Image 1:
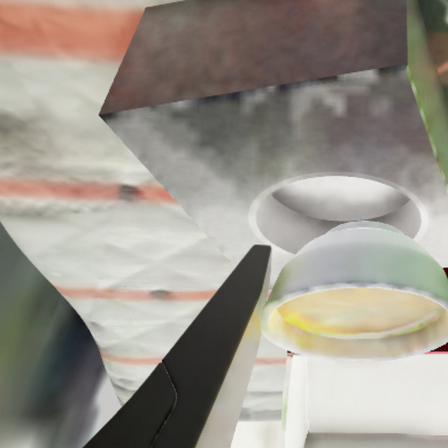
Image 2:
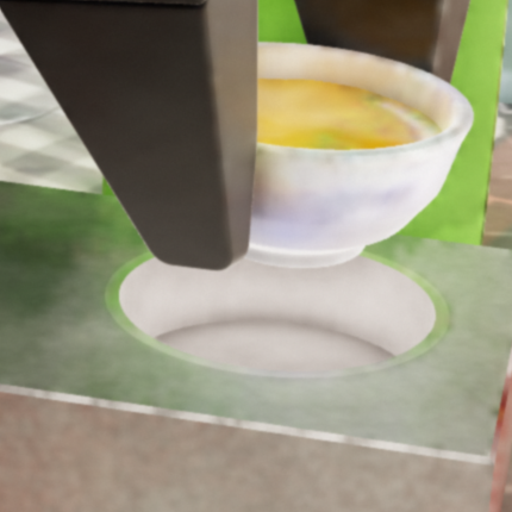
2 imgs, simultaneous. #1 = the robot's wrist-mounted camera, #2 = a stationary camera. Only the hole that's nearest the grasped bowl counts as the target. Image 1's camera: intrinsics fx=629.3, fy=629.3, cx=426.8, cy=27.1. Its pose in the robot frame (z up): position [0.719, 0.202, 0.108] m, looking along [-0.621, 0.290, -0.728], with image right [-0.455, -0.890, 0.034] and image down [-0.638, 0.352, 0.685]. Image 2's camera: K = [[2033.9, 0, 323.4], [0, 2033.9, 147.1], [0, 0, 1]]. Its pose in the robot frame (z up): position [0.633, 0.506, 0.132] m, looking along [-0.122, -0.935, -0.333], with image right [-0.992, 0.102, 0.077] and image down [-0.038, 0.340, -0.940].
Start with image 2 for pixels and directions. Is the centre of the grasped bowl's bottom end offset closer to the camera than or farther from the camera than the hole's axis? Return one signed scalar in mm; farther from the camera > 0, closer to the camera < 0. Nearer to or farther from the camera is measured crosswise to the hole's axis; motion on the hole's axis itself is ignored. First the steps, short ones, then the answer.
Image 2: leading end at (289, 238), hole at (278, 300)
Image 1: leading end at (365, 241), hole at (339, 222)
Let g be the gap along the axis, d the offset away from image 2's camera, and s the offset to the right in image 2
s ≈ 0.8 mm
In image 2 it looks 7.8 mm out along the axis: 0.91 g + 0.4 d = 7.8
In image 1 it looks 6.1 mm across the axis (right is positive): 0.88 d + 0.47 s = 6.1
Solving: g = 5.7 mm, d = 6.5 mm
Final answer: 6.5
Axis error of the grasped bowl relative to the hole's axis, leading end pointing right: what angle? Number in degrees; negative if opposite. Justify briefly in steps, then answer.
Leading end at (289, 238)
10 mm back along its center line: (296, 162)
If it were straight, that would be at (294, 162)
The difference has a component of 1.1 px right
At about 8.18 px/mm, that's 1.1 / 8.18 = 0.1 mm
Its tail end leans asin(0.1 / 10) = 1° that way, so its leading end points left
Final answer: -1
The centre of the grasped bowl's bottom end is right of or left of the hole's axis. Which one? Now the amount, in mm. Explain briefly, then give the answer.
Leading end at (289, 238), hole at (278, 300)
Gap along the axis ≈ 5.7 mm
Pushed straight in, it lands at (285, 280)
Its miss has a component of 6.1 px right
Scale that way ≈ 8.11 px/mm
Offset = 6.1 / 8.11 = 0.8 mm
Final answer: 0.8 mm right
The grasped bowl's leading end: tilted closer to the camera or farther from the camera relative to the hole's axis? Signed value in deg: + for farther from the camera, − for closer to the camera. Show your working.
Leading end at (289, 238)
10 mm back along its center line: (296, 162)
If it were straight, that would be at (294, 162)
The difference has a component of 0.2 px closer to the camera
At about 2.79 px/mm, that's 0.2 / 2.79 = 0.1 mm
Its tail end leans asin(0.1 / 10) = 1° that way, so its leading end points farther from the camera
Final answer: 1
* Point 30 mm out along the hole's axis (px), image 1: (329, 358)
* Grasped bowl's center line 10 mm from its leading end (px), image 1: (363, 284)
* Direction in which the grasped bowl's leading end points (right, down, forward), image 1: [-0.03, -0.70, 0.72]
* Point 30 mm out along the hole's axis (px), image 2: (296, 66)
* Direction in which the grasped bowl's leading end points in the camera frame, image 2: [-0.09, 0.94, 0.34]
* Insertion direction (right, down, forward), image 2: [-0.08, 0.94, 0.33]
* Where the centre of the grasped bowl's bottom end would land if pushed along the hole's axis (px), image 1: (366, 218)
